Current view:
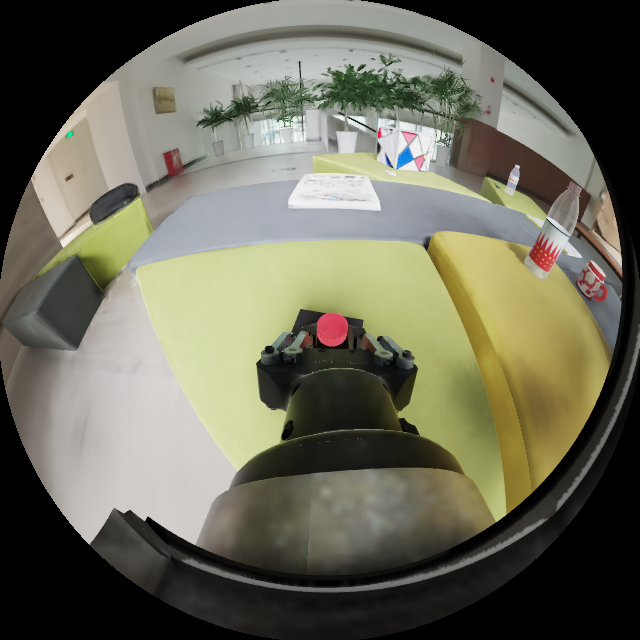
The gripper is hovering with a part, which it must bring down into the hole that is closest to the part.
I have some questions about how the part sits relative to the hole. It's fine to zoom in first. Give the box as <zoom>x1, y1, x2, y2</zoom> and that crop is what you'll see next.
<zoom>270, 290, 370, 390</zoom>
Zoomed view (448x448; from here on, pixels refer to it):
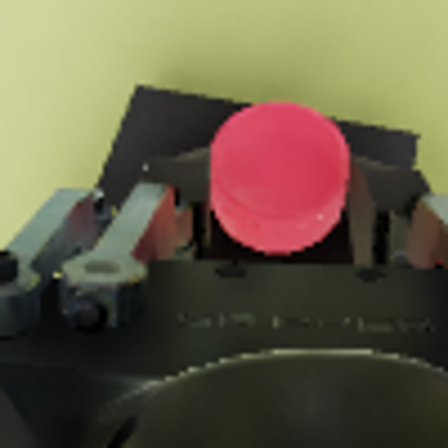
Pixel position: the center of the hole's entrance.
(275, 190)
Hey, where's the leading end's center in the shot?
(277, 197)
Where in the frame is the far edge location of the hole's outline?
(277, 133)
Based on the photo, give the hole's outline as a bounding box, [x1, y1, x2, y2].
[202, 133, 347, 251]
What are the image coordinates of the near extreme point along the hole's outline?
(272, 251)
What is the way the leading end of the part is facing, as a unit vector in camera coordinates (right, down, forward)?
[0.02, 0.55, 0.84]
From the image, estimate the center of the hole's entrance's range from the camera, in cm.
24.4 cm
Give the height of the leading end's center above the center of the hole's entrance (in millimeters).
1.4
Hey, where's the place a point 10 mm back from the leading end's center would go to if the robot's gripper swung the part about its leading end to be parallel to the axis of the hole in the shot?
(278, 173)
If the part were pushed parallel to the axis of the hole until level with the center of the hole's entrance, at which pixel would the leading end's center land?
(277, 200)
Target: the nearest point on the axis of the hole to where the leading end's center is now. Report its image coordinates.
(275, 186)
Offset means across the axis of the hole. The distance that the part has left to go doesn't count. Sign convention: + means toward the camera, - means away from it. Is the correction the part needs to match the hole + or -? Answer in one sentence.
The correction is -.
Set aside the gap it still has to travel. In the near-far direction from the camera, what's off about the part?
It's too near the camera.
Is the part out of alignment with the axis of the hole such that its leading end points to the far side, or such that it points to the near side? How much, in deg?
5° to the far side
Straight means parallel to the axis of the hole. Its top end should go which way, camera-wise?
Away from the camera.
